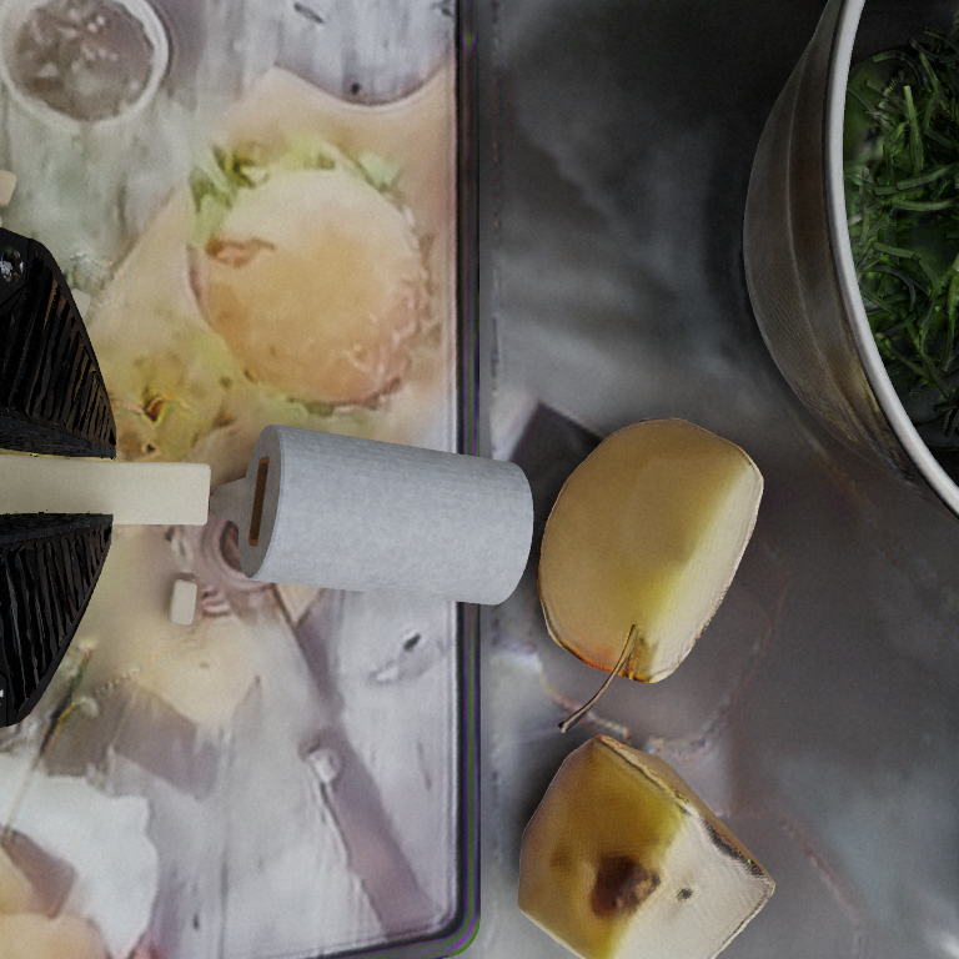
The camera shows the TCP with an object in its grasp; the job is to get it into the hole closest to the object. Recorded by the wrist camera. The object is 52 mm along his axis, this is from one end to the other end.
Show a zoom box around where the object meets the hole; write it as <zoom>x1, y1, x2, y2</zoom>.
<zoom>0, 340, 380, 720</zoom>
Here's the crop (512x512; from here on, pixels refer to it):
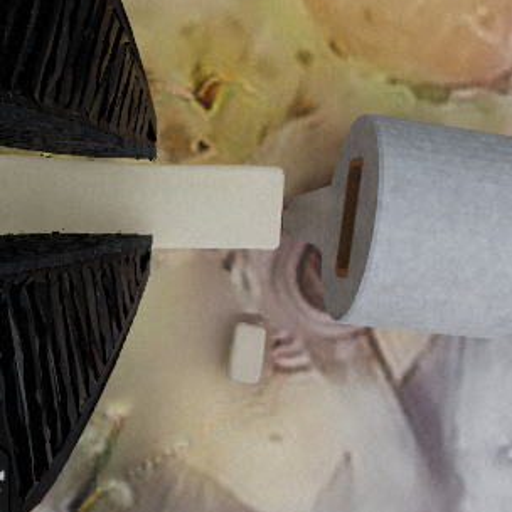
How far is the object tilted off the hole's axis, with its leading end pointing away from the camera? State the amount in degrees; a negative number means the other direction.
-2
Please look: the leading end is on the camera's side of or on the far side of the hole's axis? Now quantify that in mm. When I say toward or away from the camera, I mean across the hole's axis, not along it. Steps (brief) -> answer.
Leading end at (281, 208), hole at (348, 217)
Gap along the axis ≈ 9.0 mm
Pushed straight in, it lands at (345, 216)
Its miss has a component of 3.2 px away from the camera
Scale that way ≈ 1.68 px/mm
Offset = 3.2 / 1.68 = 1.9 mm
Answer: 1.9 mm to the far side
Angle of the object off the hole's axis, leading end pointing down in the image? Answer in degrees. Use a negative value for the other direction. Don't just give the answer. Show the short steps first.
Leading end at (281, 208)
30 mm back along its center line: (50, 200)
If it were straight, that would be at (52, 177)
The difference has a component of 22.2 px down in the image
At about 7.62 px/mm, that's 22.2 / 7.62 = 2.9 mm
Its tail end leans asin(2.9 / 30) = 6° that way, so its leading end points up in the image
Answer: -6
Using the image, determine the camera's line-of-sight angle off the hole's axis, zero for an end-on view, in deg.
76
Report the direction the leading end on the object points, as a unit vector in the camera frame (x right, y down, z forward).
[0.92, 0.04, 0.38]
